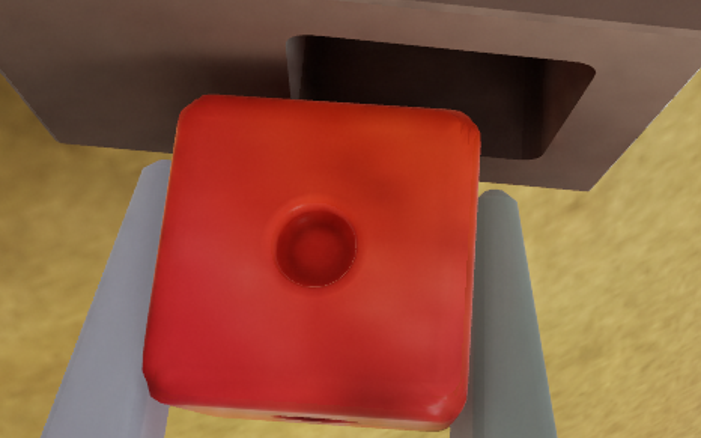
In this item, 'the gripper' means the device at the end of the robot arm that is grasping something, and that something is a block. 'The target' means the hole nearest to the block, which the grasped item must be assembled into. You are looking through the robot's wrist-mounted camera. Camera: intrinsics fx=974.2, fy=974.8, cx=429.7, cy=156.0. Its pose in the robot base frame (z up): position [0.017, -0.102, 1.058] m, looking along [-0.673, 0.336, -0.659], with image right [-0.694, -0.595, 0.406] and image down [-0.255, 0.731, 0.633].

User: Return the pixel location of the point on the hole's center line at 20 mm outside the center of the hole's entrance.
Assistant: (418, 264)
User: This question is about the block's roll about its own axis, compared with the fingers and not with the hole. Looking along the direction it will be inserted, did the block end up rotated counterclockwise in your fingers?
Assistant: Yes
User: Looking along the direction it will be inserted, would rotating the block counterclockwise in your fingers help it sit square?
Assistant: No
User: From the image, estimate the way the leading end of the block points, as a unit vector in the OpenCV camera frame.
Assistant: [0.07, -0.95, 0.31]
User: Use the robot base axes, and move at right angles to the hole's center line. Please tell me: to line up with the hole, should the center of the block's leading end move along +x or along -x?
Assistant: -x
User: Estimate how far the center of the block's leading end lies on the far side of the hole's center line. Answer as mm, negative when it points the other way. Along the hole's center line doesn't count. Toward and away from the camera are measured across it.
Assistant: 3.9
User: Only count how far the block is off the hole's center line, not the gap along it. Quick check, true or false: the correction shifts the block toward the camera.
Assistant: True
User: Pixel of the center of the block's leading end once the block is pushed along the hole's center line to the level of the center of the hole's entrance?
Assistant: (345, 110)
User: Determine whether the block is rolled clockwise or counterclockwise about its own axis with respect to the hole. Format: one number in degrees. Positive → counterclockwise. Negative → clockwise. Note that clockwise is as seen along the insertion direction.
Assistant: 5
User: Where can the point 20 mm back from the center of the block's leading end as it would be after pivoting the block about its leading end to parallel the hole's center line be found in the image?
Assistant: (326, 300)
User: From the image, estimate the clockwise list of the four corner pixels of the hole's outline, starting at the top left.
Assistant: (284, 32), (602, 64), (538, 161), (295, 139)
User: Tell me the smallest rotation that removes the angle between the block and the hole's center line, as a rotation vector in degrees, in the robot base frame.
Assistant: [1, 0, 0]
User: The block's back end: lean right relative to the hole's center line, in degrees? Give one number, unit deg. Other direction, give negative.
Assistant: 0
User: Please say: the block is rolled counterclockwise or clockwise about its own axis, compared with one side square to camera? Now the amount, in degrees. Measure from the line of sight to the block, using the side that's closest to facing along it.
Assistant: 6 degrees counterclockwise
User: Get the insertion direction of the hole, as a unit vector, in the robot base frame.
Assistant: [-0.02, -0.62, -0.78]
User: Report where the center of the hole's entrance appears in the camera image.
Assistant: (429, 106)
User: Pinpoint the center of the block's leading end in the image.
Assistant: (342, 142)
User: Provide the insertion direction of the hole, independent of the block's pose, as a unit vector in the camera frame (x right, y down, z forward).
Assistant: [0.07, -0.95, 0.32]
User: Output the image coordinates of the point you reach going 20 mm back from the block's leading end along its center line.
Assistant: (326, 300)
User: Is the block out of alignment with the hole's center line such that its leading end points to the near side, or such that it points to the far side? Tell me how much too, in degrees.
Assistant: 1 degree to the near side
